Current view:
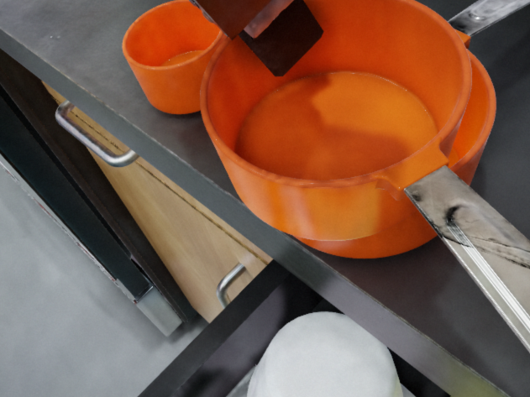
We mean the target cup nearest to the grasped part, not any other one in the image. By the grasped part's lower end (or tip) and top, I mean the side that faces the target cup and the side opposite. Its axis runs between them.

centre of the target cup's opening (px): (361, 98)
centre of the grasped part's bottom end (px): (332, 148)
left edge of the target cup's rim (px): (246, 108)
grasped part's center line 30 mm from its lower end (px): (327, 85)
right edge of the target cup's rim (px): (488, 88)
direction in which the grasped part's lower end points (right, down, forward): [0.23, 0.50, 0.84]
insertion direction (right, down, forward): [0.22, 0.55, 0.80]
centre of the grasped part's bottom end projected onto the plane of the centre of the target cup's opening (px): (332, 157)

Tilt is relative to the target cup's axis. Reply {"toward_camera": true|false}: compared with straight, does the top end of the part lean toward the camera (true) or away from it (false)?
{"toward_camera": true}

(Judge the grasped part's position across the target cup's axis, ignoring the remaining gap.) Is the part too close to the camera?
Yes.
